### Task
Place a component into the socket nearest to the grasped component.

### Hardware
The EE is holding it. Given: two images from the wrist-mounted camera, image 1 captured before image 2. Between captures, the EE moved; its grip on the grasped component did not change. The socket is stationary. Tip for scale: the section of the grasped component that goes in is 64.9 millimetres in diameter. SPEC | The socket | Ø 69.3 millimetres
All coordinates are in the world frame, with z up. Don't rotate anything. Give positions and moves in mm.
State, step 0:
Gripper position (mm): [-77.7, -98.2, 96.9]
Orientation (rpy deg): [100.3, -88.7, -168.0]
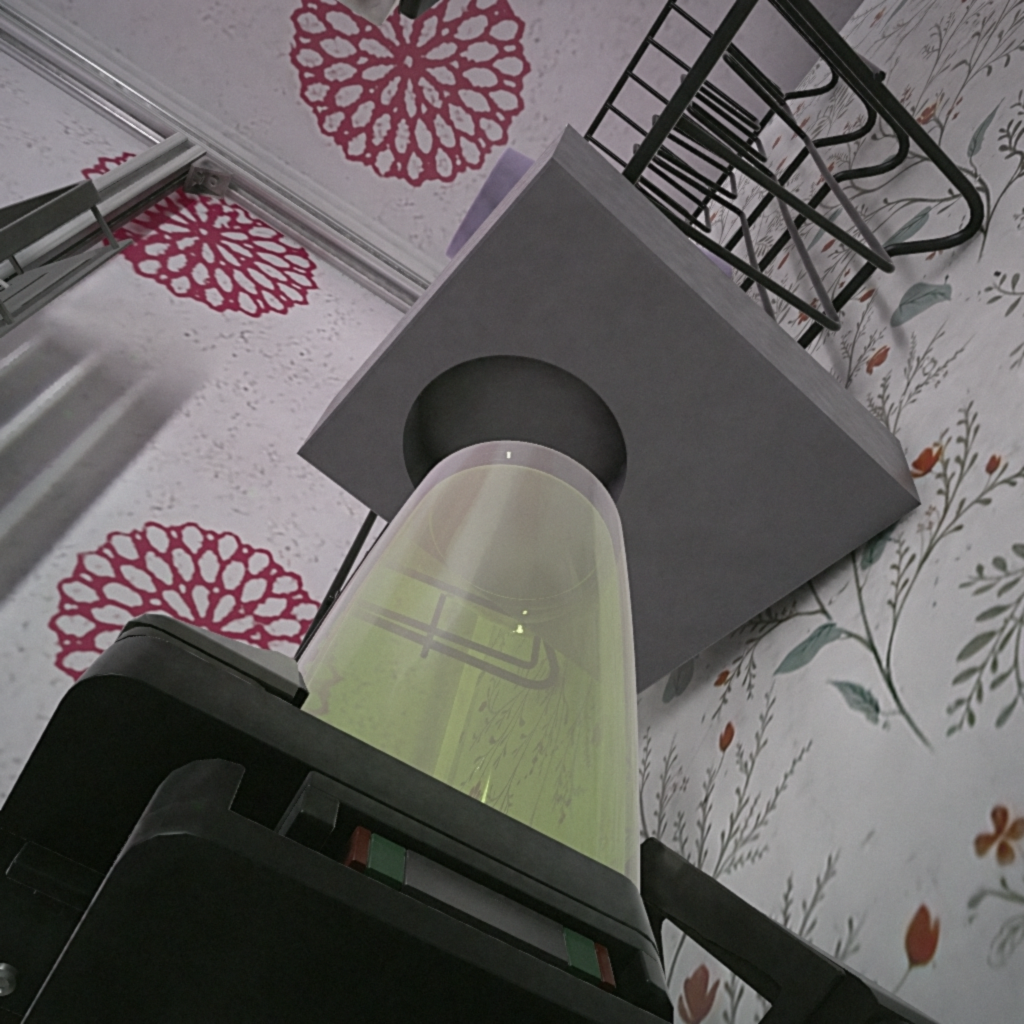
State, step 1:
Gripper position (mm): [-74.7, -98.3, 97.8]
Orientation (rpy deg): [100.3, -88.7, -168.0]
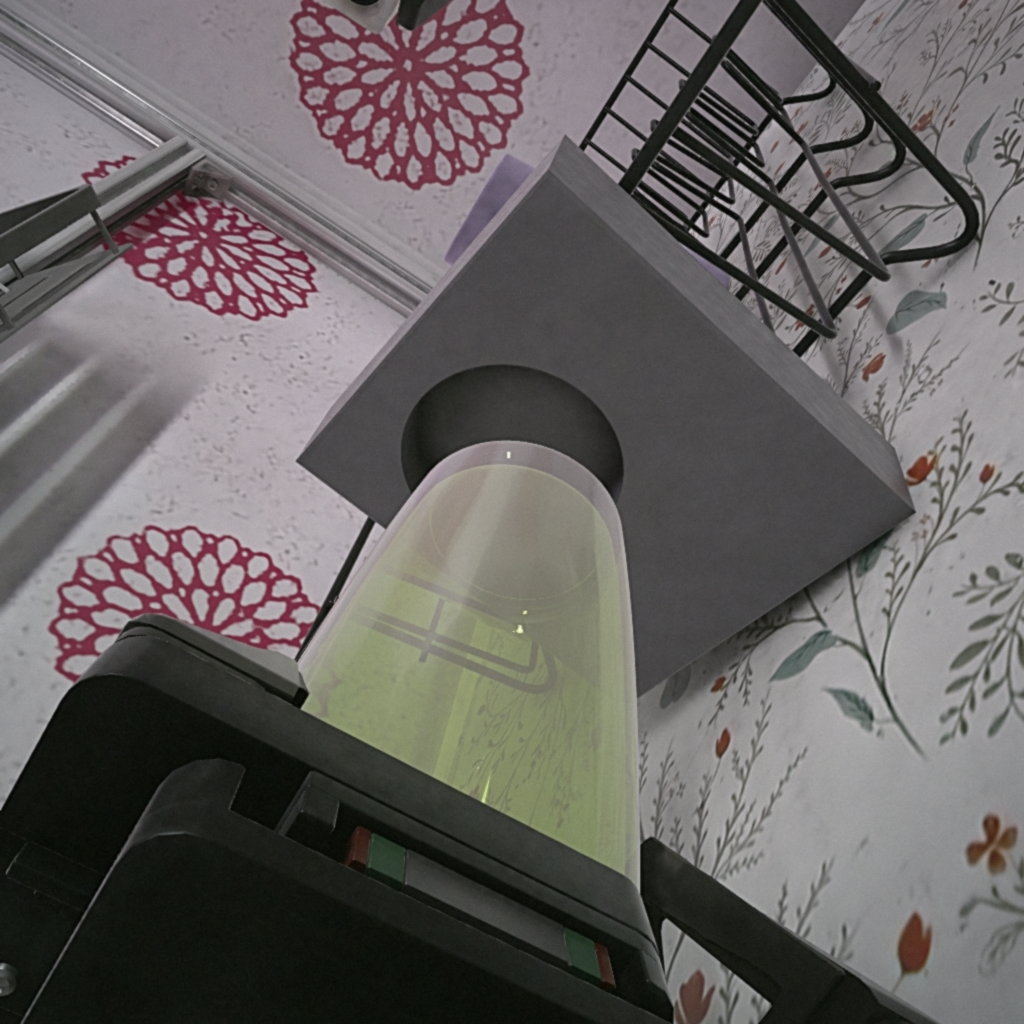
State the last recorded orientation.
[100.3, -88.7, -168.0]

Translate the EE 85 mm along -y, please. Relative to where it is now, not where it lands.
[0.0, -85.0, 0.0]
